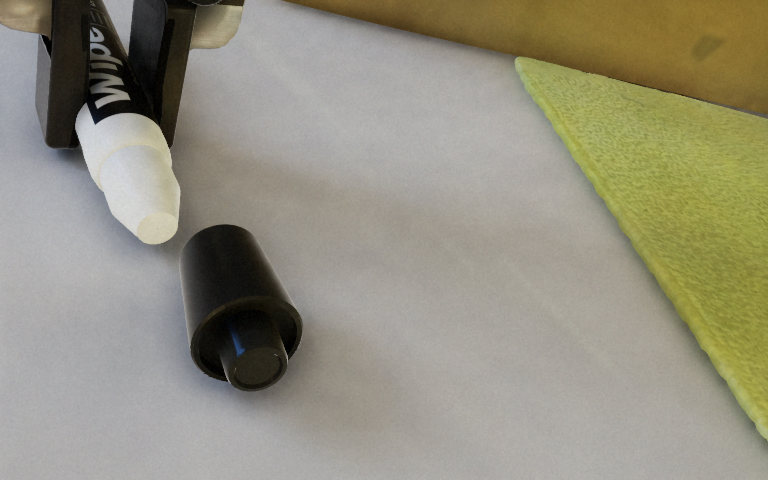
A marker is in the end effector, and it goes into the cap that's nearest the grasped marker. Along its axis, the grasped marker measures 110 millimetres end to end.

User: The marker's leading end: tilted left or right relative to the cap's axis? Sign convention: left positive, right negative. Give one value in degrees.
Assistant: -5
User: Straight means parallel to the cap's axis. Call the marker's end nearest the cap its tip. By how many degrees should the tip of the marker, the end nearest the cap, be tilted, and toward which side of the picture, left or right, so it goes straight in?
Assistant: 5° to the left
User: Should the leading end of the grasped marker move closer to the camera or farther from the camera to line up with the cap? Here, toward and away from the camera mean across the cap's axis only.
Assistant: Farther
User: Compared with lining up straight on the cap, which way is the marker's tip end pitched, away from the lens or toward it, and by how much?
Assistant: Away from the lens, 6°
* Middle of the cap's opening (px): (220, 257)
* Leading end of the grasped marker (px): (157, 228)
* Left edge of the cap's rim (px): (181, 269)
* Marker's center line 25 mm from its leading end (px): (128, 156)
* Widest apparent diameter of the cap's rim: 80 px
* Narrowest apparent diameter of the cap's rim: 61 px
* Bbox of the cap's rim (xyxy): [180, 225, 258, 288]
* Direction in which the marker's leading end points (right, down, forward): [0.43, 0.63, -0.65]
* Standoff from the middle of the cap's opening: 1.32 cm
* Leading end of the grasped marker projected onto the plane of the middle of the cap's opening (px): (167, 269)
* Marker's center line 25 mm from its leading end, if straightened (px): (140, 163)
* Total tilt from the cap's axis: 8°
